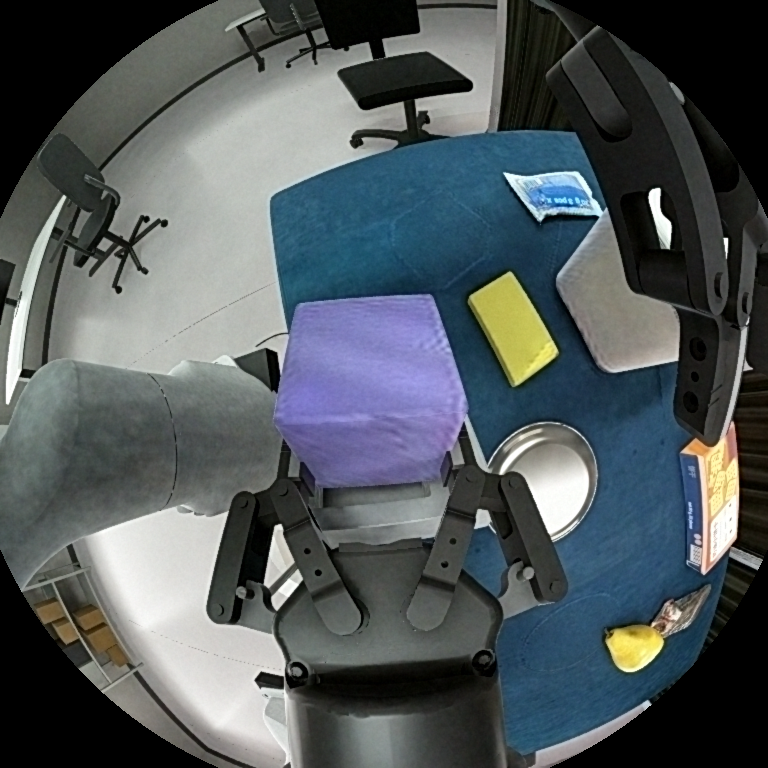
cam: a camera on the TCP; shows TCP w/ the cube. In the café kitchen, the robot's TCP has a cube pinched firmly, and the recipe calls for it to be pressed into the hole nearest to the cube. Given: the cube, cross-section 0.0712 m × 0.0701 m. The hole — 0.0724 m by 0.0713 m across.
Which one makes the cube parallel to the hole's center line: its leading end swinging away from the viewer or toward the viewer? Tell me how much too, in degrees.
Toward, 10°
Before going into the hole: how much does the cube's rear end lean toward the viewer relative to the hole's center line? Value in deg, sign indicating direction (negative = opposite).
10
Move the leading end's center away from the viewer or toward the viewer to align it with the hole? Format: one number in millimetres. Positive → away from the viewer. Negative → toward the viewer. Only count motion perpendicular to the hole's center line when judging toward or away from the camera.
-3
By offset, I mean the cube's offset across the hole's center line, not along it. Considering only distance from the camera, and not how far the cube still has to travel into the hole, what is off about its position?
It is too far from the camera
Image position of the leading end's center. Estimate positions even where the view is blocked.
x=374, y=430
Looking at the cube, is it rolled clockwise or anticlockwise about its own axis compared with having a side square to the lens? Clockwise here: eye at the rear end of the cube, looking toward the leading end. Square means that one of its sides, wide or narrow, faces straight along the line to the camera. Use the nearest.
Clockwise
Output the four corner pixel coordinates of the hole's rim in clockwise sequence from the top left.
x=316, y=419, x=411, y=409, x=431, y=496, x=312, y=508
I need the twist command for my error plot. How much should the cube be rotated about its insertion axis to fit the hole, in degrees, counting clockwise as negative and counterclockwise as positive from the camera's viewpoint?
2°
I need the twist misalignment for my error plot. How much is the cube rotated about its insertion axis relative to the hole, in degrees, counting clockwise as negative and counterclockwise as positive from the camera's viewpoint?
-2°
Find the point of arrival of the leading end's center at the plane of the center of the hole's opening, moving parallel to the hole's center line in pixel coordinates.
x=376, y=449
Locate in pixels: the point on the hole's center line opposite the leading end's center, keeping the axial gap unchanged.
x=364, y=435
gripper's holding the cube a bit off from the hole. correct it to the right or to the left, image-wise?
to the left
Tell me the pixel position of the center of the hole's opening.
x=367, y=454
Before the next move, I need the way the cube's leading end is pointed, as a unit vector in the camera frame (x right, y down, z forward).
[0.02, 0.62, 0.78]
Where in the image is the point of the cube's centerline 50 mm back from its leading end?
x=369, y=378
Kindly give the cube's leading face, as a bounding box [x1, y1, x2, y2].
[316, 381, 440, 489]
